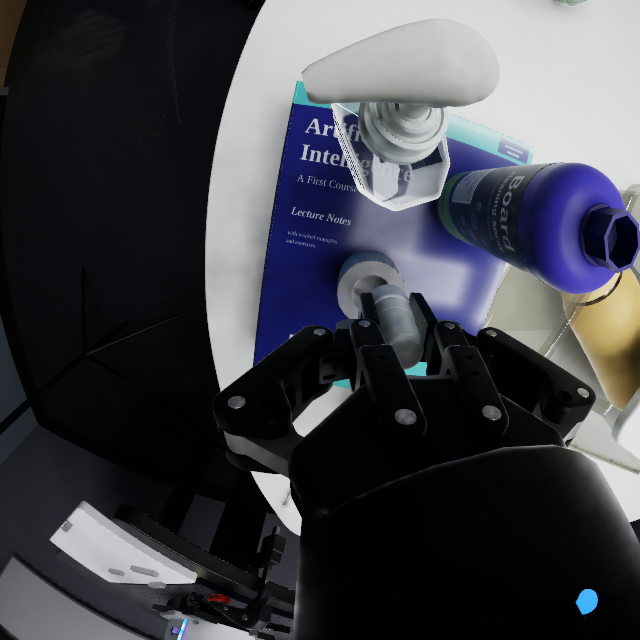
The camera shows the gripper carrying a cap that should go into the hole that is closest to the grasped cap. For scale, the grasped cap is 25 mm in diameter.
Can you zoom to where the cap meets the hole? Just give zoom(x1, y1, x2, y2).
zoom(310, 230, 450, 370)
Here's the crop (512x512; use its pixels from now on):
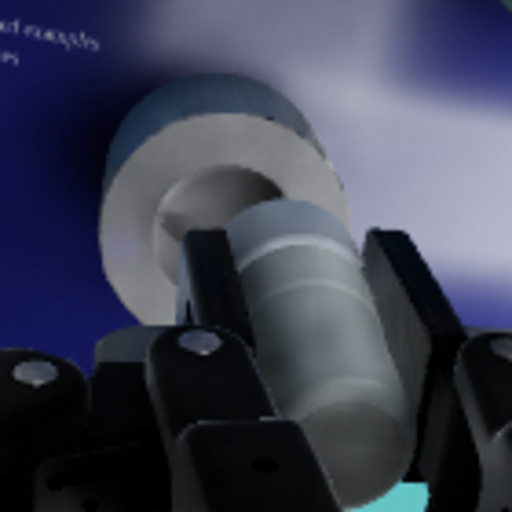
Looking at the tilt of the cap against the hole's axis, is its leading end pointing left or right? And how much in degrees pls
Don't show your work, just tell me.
left, 2°
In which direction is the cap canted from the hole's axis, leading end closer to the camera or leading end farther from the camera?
closer
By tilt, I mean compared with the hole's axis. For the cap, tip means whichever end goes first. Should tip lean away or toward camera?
away
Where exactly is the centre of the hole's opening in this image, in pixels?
(225, 236)
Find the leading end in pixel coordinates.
(280, 272)
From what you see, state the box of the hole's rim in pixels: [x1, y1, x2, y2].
[152, 165, 298, 304]
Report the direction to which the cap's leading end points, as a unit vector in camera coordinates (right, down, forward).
[0.04, -0.46, 0.88]
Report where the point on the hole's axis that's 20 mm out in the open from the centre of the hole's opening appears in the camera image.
(233, 276)
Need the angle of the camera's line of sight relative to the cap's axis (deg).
27°
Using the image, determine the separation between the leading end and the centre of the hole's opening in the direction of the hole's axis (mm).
25 mm
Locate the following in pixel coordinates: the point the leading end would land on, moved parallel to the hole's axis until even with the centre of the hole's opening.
(266, 222)
